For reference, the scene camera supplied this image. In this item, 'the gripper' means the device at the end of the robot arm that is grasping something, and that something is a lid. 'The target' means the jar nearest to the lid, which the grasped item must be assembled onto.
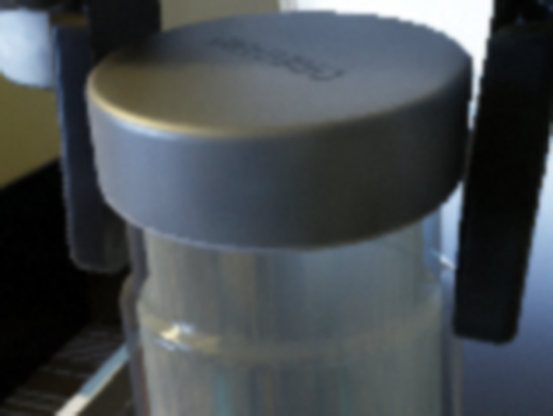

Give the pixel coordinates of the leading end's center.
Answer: [272, 161]
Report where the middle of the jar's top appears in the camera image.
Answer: [280, 267]
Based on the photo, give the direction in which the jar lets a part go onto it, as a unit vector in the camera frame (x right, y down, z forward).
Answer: [0.13, 0.94, 0.31]
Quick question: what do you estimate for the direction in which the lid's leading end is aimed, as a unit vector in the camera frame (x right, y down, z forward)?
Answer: [0.12, 0.88, 0.46]
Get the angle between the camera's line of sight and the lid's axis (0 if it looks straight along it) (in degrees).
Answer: 65°
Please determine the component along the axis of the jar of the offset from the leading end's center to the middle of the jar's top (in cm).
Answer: 1.5 cm
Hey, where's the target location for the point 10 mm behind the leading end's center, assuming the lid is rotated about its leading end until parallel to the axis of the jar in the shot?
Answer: [267, 84]
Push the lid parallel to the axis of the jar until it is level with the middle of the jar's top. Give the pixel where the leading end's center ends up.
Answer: [280, 266]
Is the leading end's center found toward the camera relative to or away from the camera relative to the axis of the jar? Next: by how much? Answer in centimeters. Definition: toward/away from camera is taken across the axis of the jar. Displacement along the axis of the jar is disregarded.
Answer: 0.0 cm
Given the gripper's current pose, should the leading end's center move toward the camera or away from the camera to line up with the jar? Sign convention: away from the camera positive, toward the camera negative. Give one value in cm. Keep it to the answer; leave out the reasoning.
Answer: 0.0
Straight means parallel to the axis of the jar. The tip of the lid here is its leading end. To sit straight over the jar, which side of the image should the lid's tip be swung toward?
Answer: Right
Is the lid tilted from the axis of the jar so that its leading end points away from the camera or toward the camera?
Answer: Away
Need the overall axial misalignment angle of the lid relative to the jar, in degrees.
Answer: 10°
